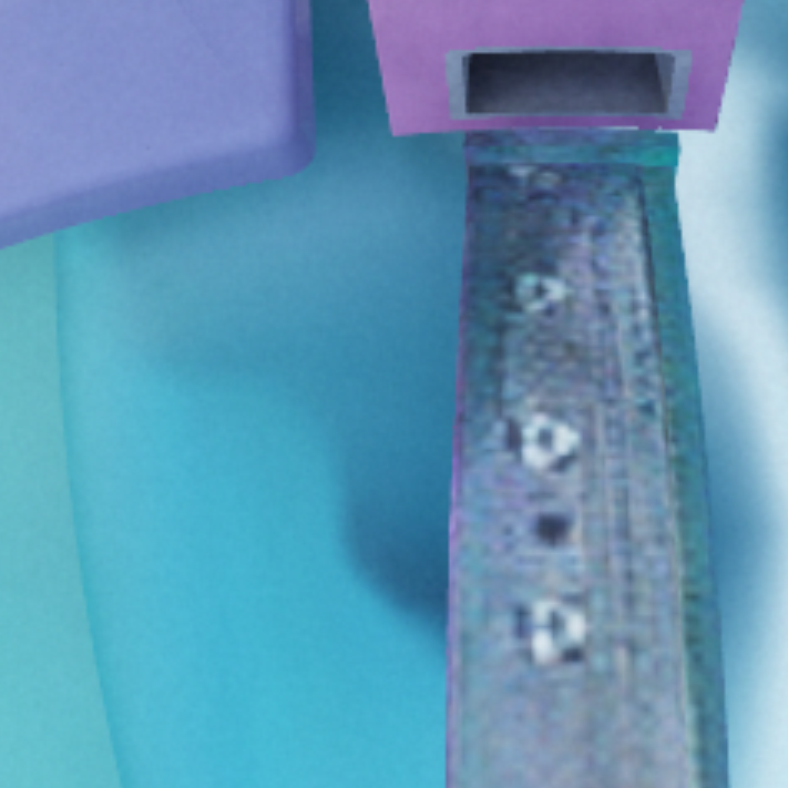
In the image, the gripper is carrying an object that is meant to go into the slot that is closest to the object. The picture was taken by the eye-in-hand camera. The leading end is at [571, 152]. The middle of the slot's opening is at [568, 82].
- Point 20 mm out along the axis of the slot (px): [572, 138]
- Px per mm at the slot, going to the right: 5.0
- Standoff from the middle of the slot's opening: 21 mm
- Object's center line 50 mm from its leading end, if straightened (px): [584, 346]
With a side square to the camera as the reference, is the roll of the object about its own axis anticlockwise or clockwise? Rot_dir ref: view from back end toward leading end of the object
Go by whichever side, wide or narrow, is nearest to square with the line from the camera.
Clockwise
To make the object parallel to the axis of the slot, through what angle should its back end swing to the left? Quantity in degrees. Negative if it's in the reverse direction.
-1
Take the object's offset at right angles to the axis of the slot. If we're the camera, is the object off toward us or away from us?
away from us
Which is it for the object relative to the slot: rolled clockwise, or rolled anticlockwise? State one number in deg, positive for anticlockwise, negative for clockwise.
0
